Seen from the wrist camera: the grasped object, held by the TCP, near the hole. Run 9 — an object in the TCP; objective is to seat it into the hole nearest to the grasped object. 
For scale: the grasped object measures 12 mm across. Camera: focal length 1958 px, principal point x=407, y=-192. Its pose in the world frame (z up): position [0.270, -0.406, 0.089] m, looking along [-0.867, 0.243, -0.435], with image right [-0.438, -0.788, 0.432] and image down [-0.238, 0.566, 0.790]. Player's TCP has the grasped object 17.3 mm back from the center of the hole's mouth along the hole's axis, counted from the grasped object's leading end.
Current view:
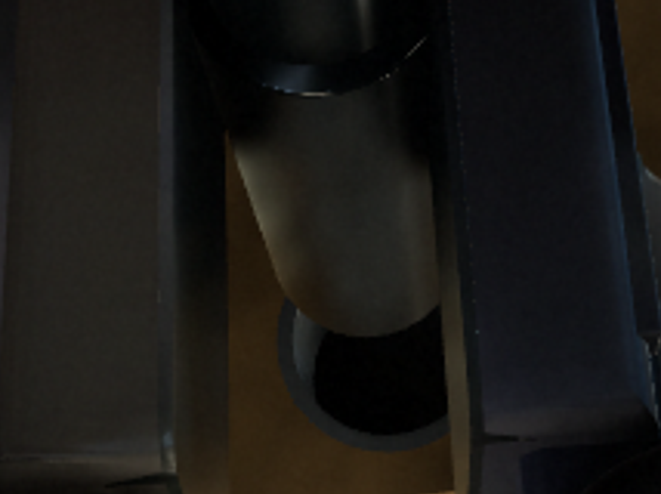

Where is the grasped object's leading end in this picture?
x=367, y=242

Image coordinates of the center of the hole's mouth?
x=388, y=335

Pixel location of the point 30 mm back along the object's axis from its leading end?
x=334, y=69

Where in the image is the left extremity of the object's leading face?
x=272, y=243

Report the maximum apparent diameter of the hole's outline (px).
195 px

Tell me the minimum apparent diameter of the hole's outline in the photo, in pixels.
189 px

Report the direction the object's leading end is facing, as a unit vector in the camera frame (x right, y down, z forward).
[0.04, 0.48, 0.88]

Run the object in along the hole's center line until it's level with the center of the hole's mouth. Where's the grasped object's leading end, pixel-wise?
x=386, y=306

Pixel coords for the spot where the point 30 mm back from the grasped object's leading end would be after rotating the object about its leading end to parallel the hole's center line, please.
x=320, y=84

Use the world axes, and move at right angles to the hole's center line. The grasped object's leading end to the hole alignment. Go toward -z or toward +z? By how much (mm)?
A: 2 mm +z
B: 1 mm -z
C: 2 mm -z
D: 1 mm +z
A

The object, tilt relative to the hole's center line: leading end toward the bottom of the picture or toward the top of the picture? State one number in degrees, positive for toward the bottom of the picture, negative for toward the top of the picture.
1

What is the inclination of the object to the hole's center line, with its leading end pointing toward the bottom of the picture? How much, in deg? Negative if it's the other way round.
1

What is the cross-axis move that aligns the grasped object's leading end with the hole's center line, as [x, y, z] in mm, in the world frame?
[0.3, 0.7, 1.9]

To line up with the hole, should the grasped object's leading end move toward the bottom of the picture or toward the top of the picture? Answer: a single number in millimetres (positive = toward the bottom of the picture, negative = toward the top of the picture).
2

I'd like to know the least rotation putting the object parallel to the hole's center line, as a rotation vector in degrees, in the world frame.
[0, -1, 2]

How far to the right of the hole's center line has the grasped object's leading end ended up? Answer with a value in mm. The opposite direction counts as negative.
0

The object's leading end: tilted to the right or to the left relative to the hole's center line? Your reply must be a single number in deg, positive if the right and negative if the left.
-1

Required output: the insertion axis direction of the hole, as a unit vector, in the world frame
[-0.90, 0.43, 0.00]

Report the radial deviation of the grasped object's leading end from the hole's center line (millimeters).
2 mm
